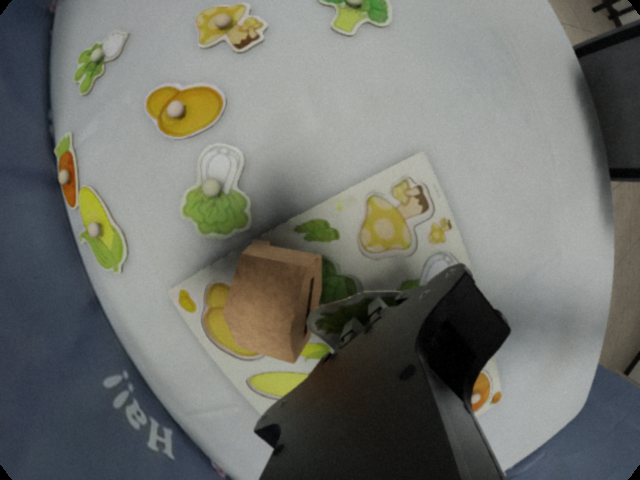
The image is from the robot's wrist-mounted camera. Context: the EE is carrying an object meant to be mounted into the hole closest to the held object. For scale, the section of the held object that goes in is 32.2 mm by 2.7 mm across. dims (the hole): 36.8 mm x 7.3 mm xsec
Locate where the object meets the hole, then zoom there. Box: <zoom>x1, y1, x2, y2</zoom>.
<zoom>240, 240, 390, 390</zoom>
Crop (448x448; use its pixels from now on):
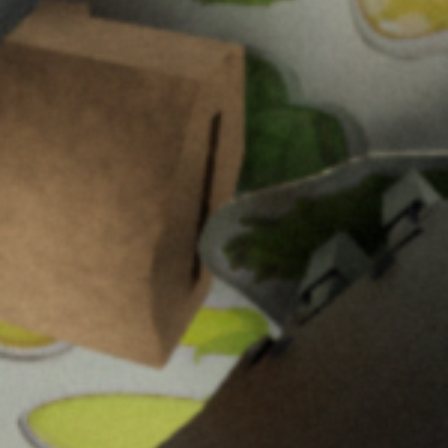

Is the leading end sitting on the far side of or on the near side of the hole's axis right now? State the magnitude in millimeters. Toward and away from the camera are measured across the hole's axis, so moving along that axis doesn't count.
Can't tell exactly from this view: somewhere between 11.0 mm to the near side and 1.0 mm to the far side. I'd look again from closer, or from another side.

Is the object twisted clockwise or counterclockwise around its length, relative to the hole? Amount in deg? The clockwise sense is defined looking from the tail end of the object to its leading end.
clockwise, 7°

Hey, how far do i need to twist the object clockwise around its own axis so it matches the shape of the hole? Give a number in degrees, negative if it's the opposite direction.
-7

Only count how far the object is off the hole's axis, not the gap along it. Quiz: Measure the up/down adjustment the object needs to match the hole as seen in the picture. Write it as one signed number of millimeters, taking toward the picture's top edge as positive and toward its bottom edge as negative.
+6.4 mm

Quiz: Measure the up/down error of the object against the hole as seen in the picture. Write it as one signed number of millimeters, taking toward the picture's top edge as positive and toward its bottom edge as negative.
-6.4 mm

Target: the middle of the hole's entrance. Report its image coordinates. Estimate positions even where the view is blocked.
(205, 204)

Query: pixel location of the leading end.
(200, 237)

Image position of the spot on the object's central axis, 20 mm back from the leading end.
(305, 258)

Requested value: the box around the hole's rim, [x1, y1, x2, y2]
[189, 108, 222, 296]

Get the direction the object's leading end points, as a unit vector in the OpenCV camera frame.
[-0.97, -0.14, 0.21]

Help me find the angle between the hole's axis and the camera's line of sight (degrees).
78°

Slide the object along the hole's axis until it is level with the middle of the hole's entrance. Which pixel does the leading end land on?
(196, 237)
